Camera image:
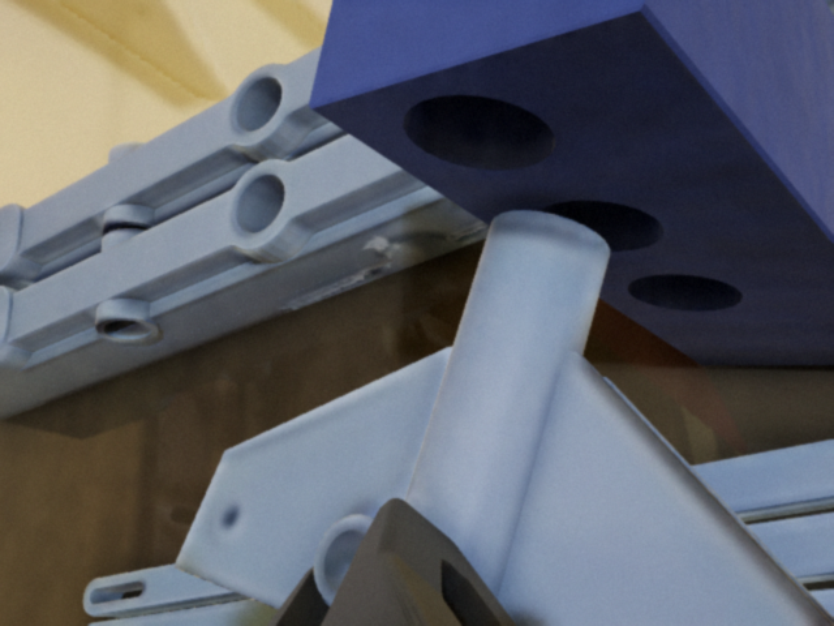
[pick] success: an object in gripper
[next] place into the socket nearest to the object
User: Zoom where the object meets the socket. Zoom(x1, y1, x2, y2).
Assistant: zoom(310, 80, 830, 600)
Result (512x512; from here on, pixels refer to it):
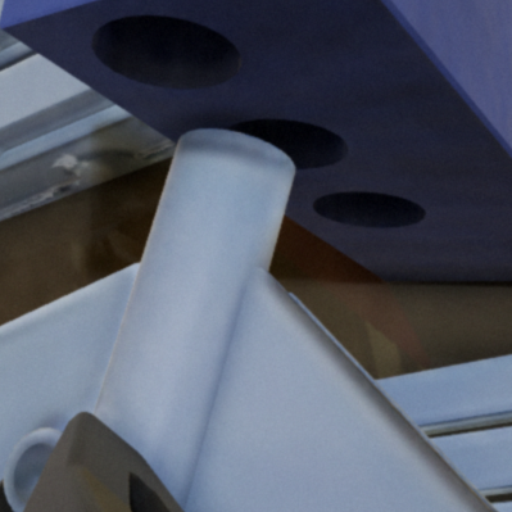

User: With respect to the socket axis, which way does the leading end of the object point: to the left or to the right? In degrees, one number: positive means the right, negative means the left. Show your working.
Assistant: Leading end at (236, 154)
50 mm back along its center line: (163, 409)
If it were straight, that would be at (199, 418)
The difference has a component of 36.8 px to the left
At about 5.7 px/mm, that's 36.8 / 5.7 = 6.5 mm
Its rear end leans asin(6.5 / 50) = 7° that way, so its leading end points to the right
So: 7

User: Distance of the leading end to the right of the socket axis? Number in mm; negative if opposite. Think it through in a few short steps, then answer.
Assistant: Leading end at (236, 154), socket at (283, 145)
Gap along the axis ≈ 3.3 mm
Pushed straight in, it lands at (239, 139)
Its miss has a component of 44.7 px to the left
Scale that way ≈ 5.29 px/mm
Offset = 44.7 / 5.29 = 8.4 mm
So: -8.4

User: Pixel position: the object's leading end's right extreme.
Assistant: (296, 169)

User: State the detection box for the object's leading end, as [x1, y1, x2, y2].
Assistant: [178, 126, 296, 180]

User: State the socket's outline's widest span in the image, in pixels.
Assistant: 129 px

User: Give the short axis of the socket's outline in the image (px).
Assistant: 49 px

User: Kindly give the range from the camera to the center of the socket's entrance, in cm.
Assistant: 16.9 cm

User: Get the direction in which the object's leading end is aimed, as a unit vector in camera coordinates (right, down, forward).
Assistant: [0.30, -0.92, 0.25]

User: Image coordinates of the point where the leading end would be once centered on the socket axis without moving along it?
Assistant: (281, 161)
